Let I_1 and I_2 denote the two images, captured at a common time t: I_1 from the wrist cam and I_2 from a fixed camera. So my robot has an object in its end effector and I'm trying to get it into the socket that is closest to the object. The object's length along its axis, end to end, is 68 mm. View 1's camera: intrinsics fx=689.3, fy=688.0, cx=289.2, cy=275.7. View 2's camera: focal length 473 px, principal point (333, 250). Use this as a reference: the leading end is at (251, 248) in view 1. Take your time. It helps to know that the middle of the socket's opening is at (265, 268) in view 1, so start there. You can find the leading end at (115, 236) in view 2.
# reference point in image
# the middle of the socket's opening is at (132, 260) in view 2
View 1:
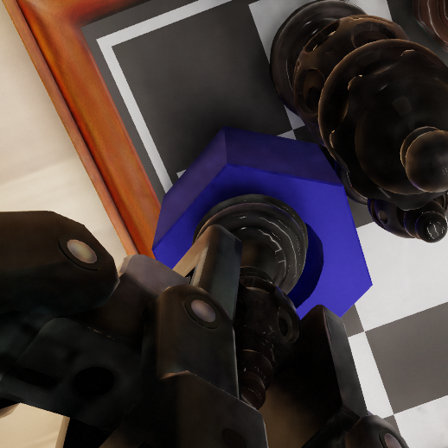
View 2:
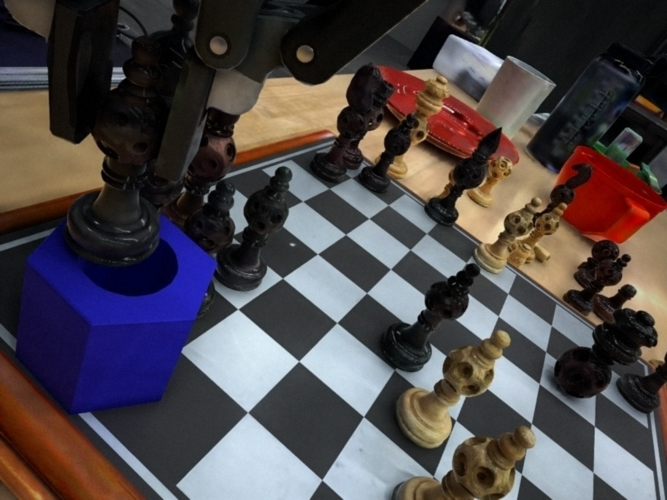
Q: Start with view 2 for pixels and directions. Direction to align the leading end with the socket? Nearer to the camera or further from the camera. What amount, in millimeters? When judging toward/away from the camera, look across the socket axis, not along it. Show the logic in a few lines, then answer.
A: View 2: leading end at (115, 236), socket at (132, 260)
View 1: leading end at (251, 248), socket at (265, 268)
Let g be the gap along the axis, d the offset away from view 2's camera, and s the offset to the right in view 2
s ≈ -7.1 mm
In view 2 it looks 6.6 mm out along the axis: 0.73 g + 0.68 d + 0.02 s = 6.6
In view 1 it looks -5.7 mm out along the axis: 0.39 g - 0.72 d + 0.57 s = -5.7
Solving: g = 4.7 mm, d = 4.9 mm
Answer: 4.9 mm nearer

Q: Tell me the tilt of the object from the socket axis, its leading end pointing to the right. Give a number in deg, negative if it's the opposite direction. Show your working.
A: Leading end at (115, 236)
50 mm back along its center line: (137, 103)
If it were straight, that would be at (148, 103)
The difference has a component of 10.9 px to the left
At about 4.04 px/mm, that's 10.9 / 4.04 = 2.7 mm
Its tail end leans asin(2.7 / 50) = 3° that way, so its leading end points to the right
Answer: 3

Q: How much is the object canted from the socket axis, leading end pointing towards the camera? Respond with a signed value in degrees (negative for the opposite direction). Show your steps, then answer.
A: Leading end at (115, 236)
50 mm back along its center line: (137, 103)
If it were straight, that would be at (148, 103)
The difference has a component of 3.7 px nearer to the camera
At about 1.63 px/mm, that's 3.7 / 1.63 = 2.3 mm
Its tail end leans asin(2.3 / 50) = 3° that way, so its leading end points further from the camera
Answer: -3
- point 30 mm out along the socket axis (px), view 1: (274, 319)
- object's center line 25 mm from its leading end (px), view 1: (250, 289)
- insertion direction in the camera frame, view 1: [-0.10, -0.39, 0.91]
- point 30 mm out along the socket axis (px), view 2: (152, 190)
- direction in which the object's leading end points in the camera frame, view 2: [-0.39, 0.70, 0.60]
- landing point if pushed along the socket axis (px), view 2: (113, 246)
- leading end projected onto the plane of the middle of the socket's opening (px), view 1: (250, 242)

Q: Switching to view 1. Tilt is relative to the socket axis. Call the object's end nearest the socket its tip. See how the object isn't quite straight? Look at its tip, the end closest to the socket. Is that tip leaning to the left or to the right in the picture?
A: Right

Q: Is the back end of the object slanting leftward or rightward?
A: It slants leftward.

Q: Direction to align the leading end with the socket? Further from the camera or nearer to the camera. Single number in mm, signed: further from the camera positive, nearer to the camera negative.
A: 8.2

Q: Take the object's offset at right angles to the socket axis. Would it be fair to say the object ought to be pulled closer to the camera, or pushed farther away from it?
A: pushed
